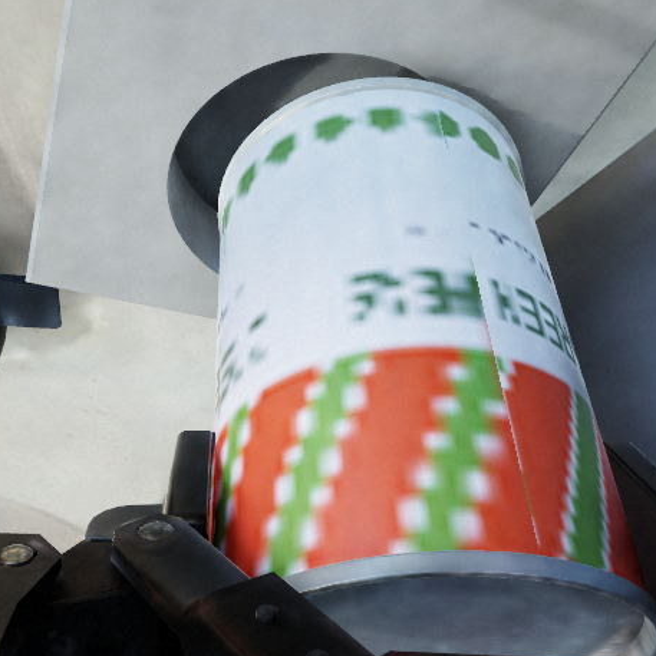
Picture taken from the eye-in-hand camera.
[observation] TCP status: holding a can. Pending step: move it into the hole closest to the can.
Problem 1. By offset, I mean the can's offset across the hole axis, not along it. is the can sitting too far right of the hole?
yes
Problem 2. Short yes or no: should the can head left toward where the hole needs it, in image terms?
Yes
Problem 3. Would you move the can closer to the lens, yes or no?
Yes
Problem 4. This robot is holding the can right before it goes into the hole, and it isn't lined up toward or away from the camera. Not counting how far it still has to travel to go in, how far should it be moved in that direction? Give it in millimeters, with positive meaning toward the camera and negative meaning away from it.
+5.4 mm
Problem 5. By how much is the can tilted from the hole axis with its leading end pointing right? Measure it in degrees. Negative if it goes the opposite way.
1
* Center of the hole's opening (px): [319, 194]
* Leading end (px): [367, 211]
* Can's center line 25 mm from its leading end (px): [376, 283]
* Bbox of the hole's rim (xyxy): [167, 52, 474, 298]
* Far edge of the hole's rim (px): [335, 296]
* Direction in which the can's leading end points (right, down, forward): [0.01, -0.80, 0.60]
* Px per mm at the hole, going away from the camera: 3.1
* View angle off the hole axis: 40°
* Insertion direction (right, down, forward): [-0.01, -0.80, 0.61]
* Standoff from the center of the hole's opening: 3.1 mm
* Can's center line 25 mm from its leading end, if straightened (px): [378, 283]
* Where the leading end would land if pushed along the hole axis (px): [366, 203]
